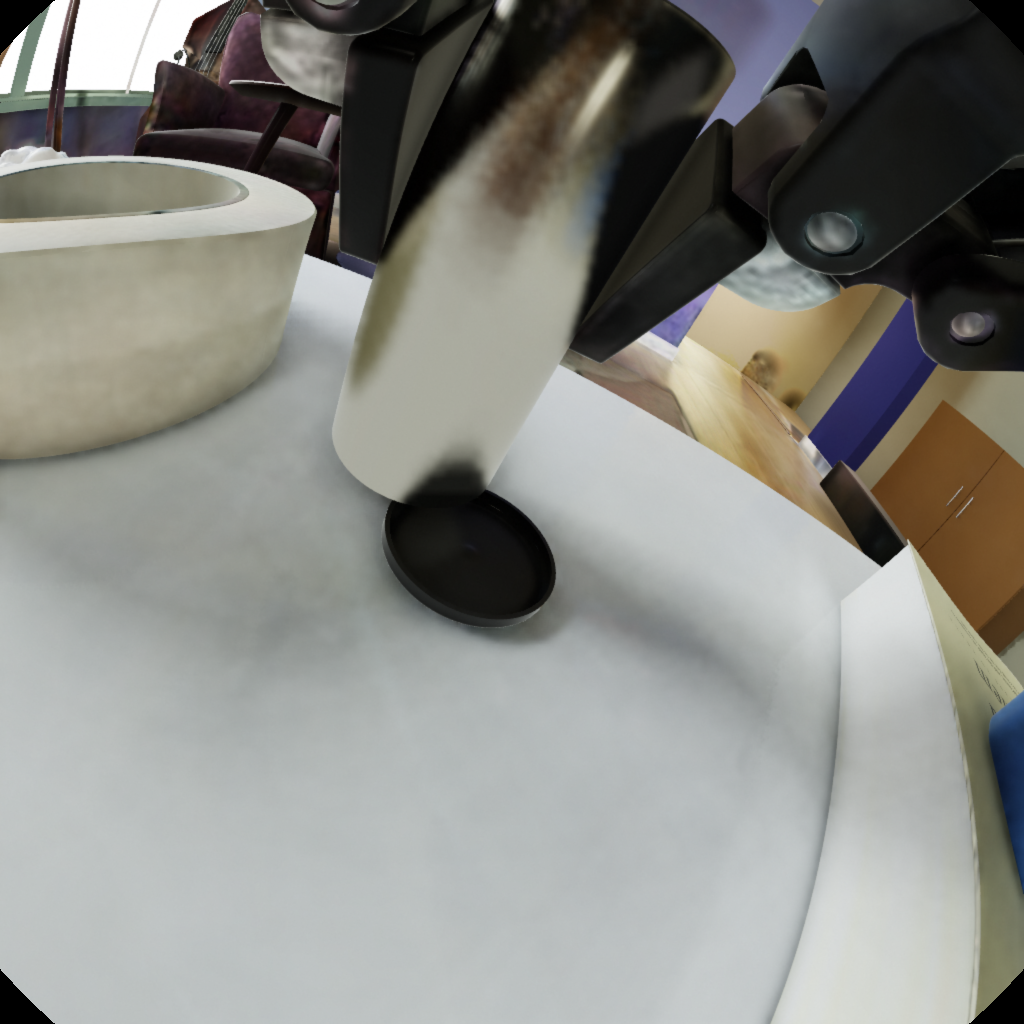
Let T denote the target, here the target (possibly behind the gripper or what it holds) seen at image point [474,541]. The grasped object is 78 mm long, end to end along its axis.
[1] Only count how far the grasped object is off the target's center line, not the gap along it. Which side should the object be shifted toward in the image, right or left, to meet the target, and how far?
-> Right, 17.3 mm

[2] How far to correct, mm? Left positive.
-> -17.3 mm

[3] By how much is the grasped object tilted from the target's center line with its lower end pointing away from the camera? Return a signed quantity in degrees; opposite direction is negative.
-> 6

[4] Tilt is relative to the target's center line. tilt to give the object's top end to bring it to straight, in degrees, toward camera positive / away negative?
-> -6°

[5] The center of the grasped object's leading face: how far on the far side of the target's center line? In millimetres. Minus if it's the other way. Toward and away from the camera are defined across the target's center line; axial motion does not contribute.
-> 11.1

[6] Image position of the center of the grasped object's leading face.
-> (415, 442)

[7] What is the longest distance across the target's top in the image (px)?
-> 186 px

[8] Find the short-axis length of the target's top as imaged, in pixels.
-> 122 px

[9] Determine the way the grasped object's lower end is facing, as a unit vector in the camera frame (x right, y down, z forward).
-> [-0.41, 0.63, 0.66]

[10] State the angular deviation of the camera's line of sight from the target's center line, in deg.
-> 49 degrees

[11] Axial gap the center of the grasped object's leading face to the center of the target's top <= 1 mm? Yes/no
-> No

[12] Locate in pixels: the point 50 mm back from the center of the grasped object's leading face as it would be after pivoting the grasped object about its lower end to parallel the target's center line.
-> (533, 182)

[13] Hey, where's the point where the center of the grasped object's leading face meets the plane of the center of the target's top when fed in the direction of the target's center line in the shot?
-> (405, 468)

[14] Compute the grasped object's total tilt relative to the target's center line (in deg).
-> 6 degrees
